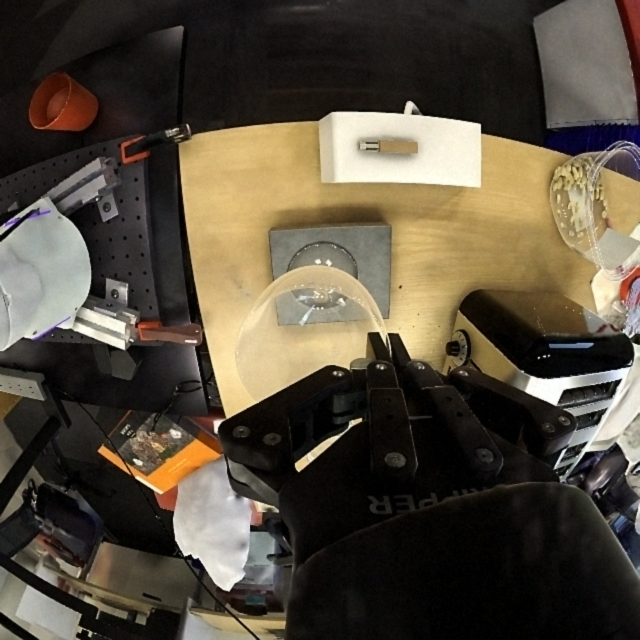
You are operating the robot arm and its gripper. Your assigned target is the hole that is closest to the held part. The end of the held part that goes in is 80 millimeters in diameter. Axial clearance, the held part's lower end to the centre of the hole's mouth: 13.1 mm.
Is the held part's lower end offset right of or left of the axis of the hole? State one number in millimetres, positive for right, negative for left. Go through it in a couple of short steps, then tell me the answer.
Leading end at (323, 279), hole at (322, 276)
Gap along the axis ≈ 13.1 mm
Pushed straight in, it lands at (322, 275)
Its miss has a component of 0.0 px left
Scale that way ≈ 0.86 px/mm
Offset = 0.0 / 0.86 = 0.0 mm
Final answer: 0.0
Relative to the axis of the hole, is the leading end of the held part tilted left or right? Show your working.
Leading end at (323, 279)
50 mm back along its center line: (321, 289)
If it were straight, that would be at (326, 294)
The difference has a component of 3.2 px left
At about 1.03 px/mm, that's 3.2 / 1.03 = 3.1 mm
Its rear end leans asin(3.1 / 50) = 4° that way, so its leading end points right
Final answer: right
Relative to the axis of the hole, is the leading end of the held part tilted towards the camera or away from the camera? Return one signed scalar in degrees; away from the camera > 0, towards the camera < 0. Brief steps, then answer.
If it were straight, the held part would be seen about 18° from end-on
It's seen about 11° from end-on
Its rear end leans 18 - 11 = 7° towards the camera, so its leading end points away from the camera
Final answer: +7
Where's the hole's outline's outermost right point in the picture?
(357, 269)
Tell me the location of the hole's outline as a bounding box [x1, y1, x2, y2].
[287, 241, 358, 308]
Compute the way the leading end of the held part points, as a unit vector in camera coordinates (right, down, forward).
[0.04, -0.32, 0.95]
